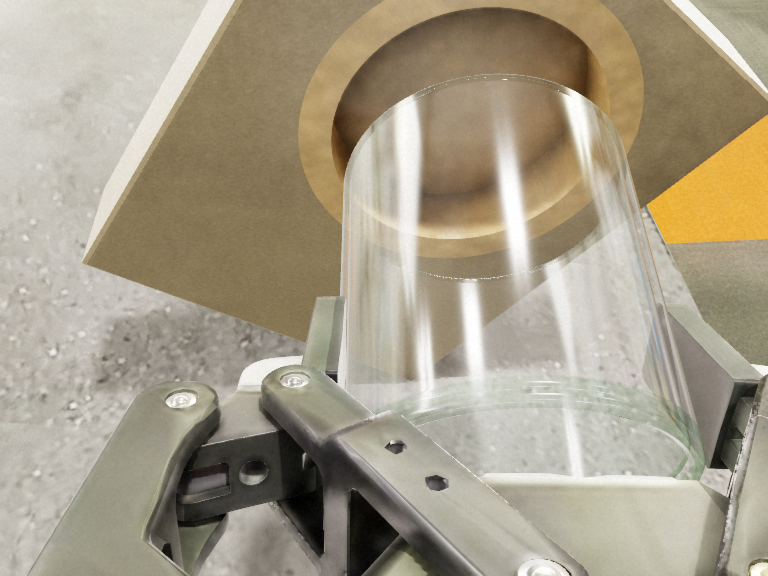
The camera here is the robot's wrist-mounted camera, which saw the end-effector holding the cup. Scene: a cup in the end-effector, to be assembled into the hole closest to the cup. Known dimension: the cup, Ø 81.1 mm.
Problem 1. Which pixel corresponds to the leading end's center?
[481, 191]
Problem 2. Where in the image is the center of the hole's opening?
[470, 141]
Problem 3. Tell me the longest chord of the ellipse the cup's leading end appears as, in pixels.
282 px
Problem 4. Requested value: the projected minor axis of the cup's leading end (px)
205 px
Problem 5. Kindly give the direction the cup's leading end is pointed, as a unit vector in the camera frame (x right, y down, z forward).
[0.02, -0.78, 0.62]
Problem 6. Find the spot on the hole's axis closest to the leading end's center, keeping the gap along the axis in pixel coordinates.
[477, 172]
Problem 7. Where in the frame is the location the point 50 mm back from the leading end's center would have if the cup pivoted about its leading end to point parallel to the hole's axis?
[515, 327]
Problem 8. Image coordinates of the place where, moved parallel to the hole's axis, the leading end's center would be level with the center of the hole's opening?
[473, 160]
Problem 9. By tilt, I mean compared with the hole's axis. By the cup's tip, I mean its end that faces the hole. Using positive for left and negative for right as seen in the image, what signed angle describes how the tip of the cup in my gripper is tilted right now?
-5°
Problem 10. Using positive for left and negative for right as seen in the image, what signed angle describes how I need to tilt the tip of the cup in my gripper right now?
5°
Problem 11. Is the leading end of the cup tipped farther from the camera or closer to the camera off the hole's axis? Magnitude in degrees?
0 degrees
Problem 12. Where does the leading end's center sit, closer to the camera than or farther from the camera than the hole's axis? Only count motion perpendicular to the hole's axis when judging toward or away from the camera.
farther
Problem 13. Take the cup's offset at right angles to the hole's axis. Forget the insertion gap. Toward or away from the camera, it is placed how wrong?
Too far away from the camera
